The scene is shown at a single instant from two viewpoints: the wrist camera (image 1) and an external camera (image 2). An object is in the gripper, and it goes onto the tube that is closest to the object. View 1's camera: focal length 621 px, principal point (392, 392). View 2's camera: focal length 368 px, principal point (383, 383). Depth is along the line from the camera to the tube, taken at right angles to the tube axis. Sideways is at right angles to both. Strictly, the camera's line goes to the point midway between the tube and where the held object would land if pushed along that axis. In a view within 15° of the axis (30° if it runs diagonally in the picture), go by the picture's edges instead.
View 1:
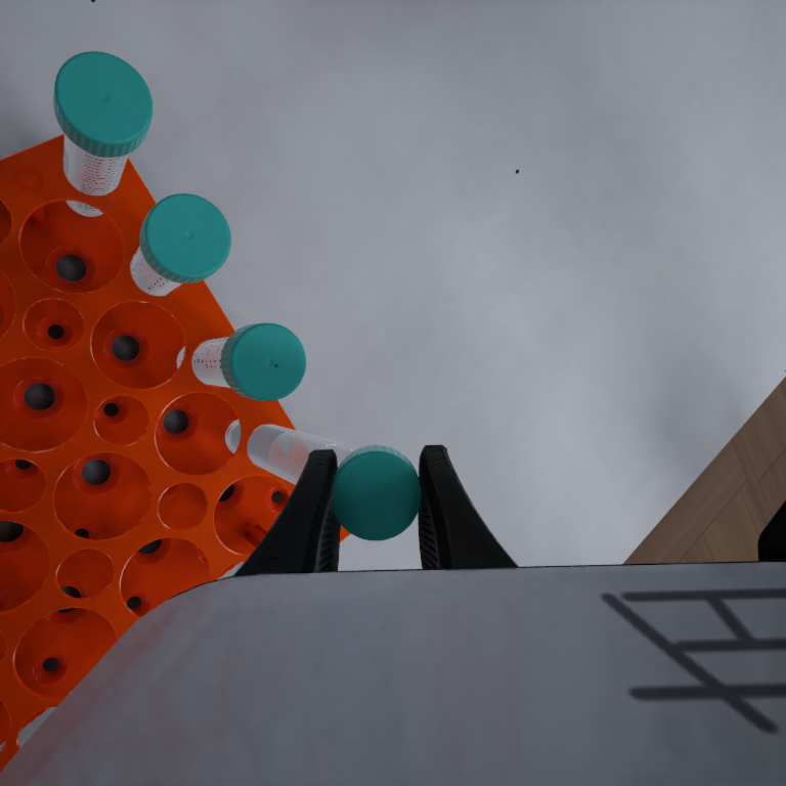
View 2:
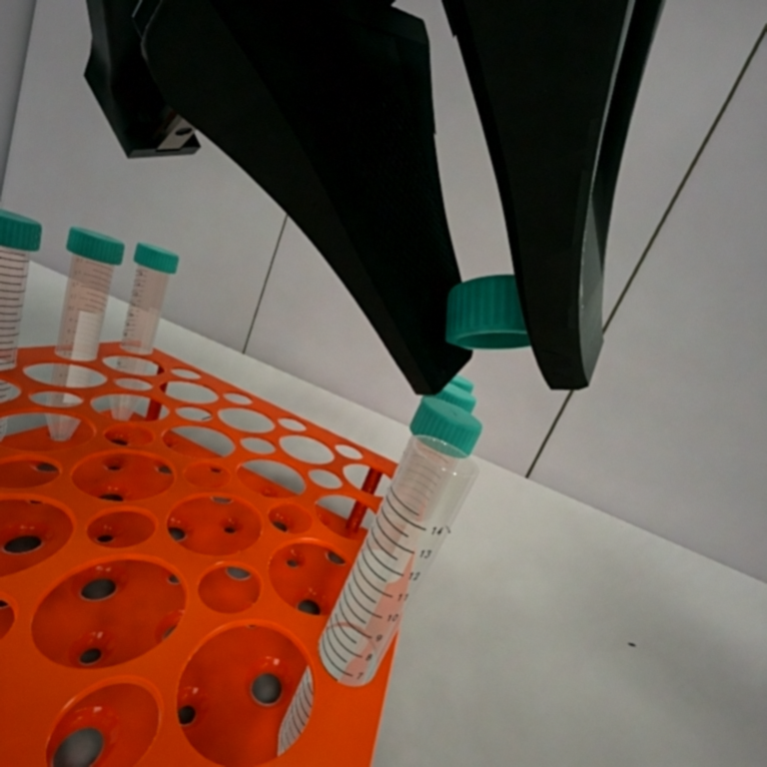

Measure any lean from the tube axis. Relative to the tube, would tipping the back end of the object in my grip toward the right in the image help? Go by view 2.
Yes

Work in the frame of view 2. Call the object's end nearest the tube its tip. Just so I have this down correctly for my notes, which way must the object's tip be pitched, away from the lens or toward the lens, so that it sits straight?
Away

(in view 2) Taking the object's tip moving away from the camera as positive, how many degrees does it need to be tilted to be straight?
14°

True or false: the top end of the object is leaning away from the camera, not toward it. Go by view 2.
True
